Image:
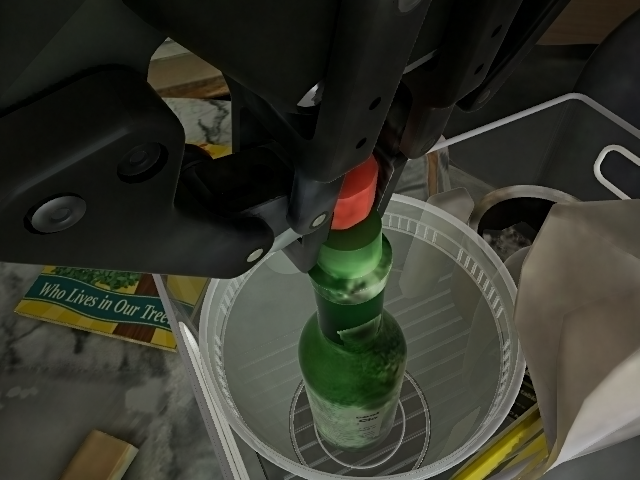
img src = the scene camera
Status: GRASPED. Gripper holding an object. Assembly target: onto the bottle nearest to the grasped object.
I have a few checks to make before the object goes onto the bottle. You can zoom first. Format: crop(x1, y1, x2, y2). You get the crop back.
crop(280, 140, 430, 290)
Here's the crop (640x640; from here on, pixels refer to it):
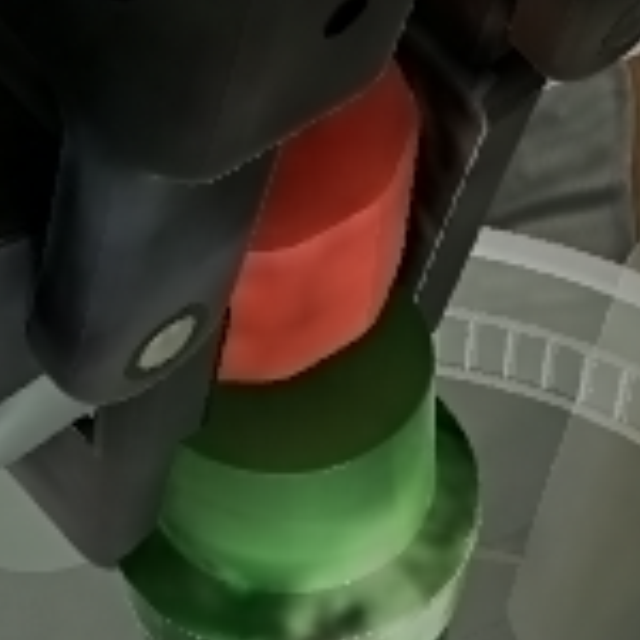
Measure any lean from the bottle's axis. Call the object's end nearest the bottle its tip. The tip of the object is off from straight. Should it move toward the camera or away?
toward
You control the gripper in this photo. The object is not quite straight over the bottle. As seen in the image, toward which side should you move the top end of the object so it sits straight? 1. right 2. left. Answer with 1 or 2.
2
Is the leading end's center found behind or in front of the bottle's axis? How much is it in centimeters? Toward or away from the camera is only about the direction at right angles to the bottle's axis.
0.8 cm behind
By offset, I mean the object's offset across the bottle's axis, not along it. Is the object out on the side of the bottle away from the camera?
Yes
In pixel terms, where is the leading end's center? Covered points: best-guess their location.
[229, 244]
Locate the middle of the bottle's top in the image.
[283, 353]
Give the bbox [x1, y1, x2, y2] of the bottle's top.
[133, 243, 435, 476]
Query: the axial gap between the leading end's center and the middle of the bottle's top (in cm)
0.2
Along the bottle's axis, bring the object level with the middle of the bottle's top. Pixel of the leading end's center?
[230, 266]
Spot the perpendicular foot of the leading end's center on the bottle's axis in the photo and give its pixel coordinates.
[282, 332]
